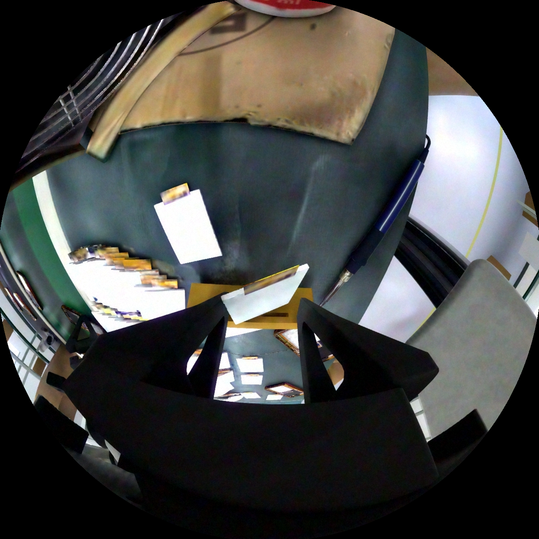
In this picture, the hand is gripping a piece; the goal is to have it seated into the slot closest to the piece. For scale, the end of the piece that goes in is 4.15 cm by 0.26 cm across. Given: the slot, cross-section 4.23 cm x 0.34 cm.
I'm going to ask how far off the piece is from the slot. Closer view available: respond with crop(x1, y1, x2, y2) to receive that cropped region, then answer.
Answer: crop(200, 220, 320, 340)
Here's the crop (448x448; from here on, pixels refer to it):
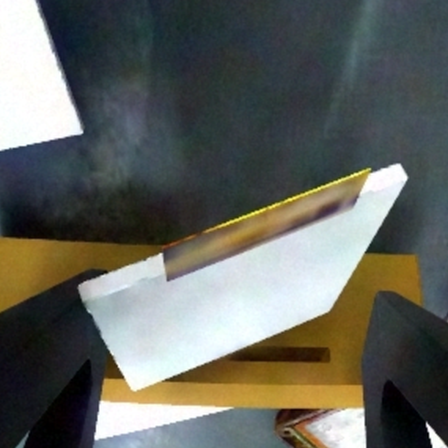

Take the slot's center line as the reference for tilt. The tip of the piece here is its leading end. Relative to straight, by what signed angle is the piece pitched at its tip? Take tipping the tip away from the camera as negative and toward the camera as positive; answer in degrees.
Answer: -6°

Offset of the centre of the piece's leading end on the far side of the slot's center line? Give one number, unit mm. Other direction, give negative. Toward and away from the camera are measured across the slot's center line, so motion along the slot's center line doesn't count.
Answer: -2

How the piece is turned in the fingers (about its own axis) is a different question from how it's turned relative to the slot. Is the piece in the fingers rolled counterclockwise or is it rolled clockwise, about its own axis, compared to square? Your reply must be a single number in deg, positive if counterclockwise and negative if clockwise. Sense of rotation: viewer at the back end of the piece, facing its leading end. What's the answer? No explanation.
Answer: +27

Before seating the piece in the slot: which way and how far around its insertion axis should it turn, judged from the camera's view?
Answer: clockwise 24°

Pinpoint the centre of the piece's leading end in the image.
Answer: (231, 346)

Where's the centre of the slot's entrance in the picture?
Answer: (228, 352)

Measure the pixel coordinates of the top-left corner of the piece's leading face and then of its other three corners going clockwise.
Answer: (128, 380), (324, 301), (329, 311), (132, 392)

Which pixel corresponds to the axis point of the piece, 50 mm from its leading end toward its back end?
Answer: (252, 256)

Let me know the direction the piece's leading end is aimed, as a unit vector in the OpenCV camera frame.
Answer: [-0.09, 0.44, 0.89]

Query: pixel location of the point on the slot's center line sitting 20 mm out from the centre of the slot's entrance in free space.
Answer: (235, 318)

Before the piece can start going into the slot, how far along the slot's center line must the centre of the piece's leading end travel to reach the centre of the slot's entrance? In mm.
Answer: 10 mm

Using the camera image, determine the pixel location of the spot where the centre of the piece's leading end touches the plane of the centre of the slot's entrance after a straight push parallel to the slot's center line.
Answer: (228, 361)
